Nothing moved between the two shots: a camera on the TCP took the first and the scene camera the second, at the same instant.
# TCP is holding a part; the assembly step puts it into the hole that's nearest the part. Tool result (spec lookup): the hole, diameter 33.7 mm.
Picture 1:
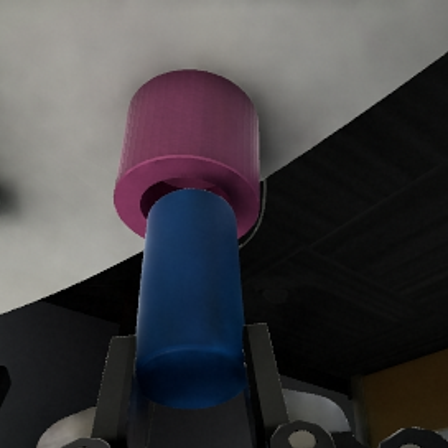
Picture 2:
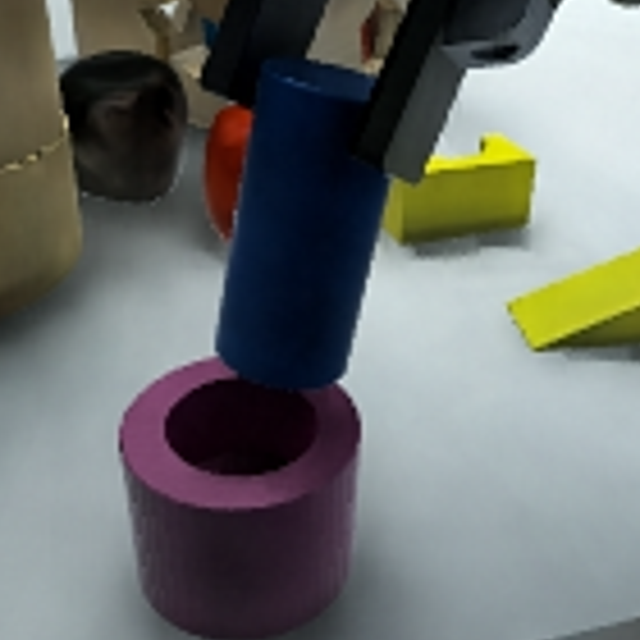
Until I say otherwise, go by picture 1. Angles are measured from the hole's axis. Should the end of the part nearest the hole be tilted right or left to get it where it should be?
right
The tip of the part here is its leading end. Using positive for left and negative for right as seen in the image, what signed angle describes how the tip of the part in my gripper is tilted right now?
2.8°
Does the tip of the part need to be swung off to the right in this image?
Yes.
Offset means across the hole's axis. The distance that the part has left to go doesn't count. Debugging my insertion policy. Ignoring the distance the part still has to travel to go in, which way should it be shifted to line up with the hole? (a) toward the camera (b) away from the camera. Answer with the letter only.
b
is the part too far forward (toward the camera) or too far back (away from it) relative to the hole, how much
too far forward, 10.1 mm
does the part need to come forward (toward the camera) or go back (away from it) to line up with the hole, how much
back, 10.1 mm
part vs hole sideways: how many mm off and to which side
2.1 mm, right
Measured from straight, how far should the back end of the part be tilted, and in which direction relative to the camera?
12.8°, away from the camera
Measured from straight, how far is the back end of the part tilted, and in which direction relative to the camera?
12.8°, toward the camera
